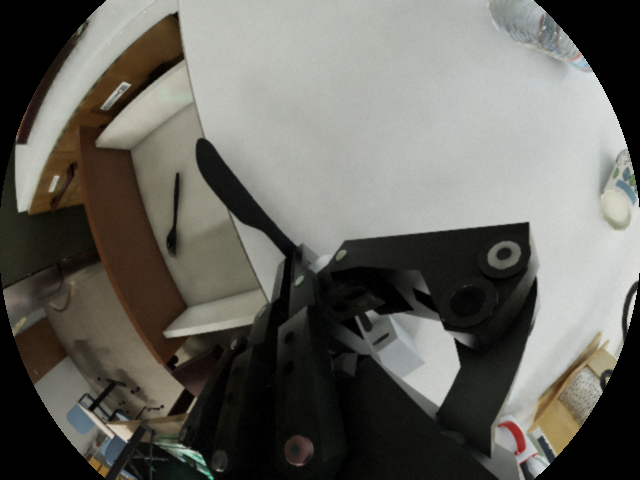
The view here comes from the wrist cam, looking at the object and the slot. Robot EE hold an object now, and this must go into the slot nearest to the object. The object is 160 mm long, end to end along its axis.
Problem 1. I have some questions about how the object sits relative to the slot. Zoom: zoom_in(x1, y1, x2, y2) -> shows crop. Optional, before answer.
zoom_in(340, 280, 440, 380)
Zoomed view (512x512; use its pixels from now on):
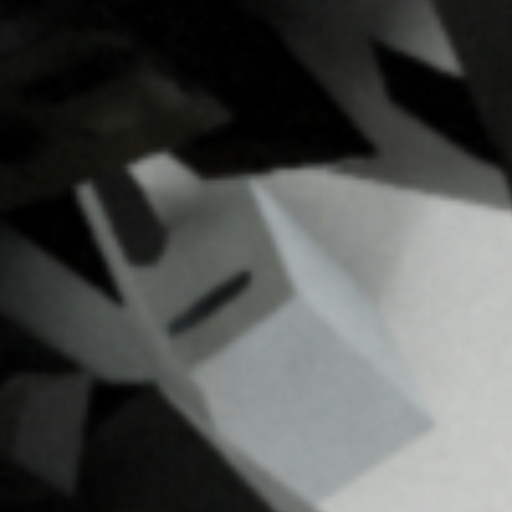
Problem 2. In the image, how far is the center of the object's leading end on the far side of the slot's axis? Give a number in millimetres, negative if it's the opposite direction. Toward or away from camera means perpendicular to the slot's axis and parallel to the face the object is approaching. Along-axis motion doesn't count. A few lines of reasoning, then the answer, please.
Leading end at x=155, y=257, slot at x=208, y=304
Gap along the axis ≈ 13.6 mm
Pushed straight in, it lands at x=215, y=311
Its miss has a component of 9.5 px closer to the camera
Scale that way ≈ 4.23 px/mm
Offset = 9.5 / 4.23 = 2.2 mm
=> -2.2
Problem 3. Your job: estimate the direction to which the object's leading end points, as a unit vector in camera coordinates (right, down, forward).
[0.67, 0.72, 0.19]
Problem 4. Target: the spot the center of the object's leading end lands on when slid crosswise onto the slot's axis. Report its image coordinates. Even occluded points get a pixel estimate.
x=149, y=251
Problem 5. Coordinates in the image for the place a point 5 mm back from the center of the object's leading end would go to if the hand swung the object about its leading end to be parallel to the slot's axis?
x=131, y=236
